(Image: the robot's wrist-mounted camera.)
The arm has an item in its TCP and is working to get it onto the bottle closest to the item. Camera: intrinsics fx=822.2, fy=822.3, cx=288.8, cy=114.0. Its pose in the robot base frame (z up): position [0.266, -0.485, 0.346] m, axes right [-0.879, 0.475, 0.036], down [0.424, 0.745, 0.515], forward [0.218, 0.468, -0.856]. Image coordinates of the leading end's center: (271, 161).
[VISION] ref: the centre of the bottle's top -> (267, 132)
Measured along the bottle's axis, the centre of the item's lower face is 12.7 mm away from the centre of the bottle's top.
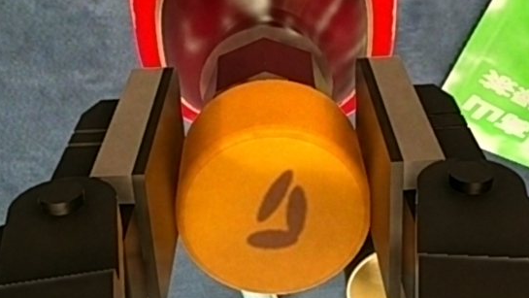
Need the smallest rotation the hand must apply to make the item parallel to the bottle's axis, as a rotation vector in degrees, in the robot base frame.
[-5, 3, 0]
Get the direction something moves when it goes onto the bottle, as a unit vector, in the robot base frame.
[0.00, 0.00, -1.00]
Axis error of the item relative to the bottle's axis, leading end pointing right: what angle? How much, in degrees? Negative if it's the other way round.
0
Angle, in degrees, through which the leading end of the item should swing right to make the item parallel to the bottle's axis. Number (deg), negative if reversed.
0
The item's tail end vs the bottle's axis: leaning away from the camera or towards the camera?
towards
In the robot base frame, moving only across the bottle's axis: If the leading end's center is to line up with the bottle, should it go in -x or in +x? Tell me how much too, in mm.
+x, 1 mm
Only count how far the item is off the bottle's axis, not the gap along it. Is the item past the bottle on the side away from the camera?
No
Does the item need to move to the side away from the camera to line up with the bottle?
Yes
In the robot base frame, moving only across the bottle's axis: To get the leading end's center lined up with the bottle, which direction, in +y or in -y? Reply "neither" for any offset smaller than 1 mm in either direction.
+y
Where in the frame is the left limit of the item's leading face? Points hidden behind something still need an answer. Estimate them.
(181, 164)
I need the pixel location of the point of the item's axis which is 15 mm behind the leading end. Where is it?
(273, 208)
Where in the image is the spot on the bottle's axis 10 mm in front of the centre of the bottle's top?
(268, 162)
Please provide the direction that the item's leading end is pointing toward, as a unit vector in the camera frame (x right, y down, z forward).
[-0.04, -0.43, 0.90]
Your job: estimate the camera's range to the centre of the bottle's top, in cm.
15.2 cm
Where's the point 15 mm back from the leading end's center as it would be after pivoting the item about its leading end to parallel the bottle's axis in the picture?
(273, 216)
